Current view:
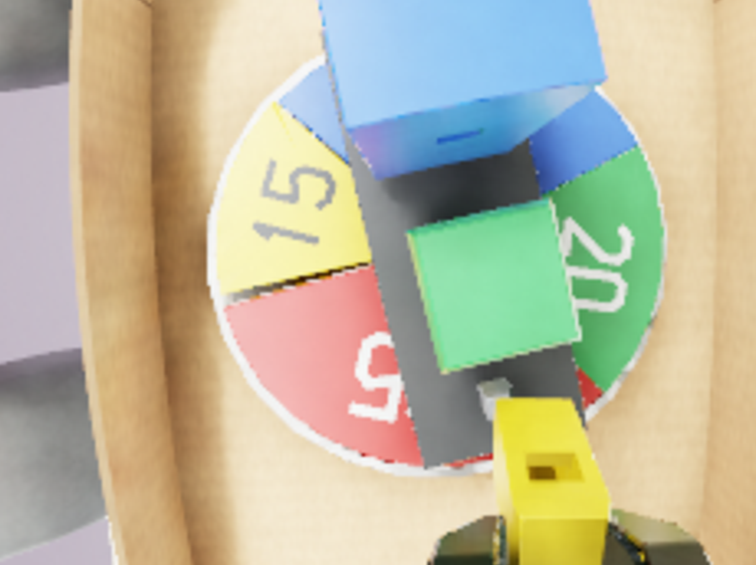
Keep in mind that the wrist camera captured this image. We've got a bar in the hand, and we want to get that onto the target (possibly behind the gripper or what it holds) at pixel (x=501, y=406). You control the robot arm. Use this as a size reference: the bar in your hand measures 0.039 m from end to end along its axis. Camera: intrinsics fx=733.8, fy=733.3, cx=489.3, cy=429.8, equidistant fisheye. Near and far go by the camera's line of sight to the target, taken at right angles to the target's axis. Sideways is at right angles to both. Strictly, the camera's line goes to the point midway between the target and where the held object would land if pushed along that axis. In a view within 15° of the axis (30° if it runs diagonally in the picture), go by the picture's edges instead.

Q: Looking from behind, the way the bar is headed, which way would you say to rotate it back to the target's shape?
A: Counterclockwise.
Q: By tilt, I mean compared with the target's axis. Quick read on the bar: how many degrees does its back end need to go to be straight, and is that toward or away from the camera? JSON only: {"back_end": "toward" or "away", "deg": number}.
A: {"back_end": "toward", "deg": 7}
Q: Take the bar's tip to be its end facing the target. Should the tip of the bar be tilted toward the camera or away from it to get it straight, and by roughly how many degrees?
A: Away from the camera, 7°
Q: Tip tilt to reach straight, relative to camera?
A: 7° away from the camera.
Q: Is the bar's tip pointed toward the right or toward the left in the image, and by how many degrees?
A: Toward the right, 7°
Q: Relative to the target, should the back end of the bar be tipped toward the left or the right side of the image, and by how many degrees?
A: Toward the right side, 7 degrees
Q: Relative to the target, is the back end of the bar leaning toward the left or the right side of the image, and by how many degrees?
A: Toward the left side, 7 degrees
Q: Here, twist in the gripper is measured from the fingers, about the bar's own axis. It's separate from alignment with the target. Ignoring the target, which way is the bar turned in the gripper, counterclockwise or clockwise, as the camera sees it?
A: It's turned clockwise in the gripper.
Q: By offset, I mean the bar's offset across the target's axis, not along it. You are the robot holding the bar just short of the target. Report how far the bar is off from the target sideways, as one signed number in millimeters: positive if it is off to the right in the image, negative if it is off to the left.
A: +2.6 mm
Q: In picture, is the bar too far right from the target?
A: Yes
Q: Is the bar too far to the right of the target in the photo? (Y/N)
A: Y
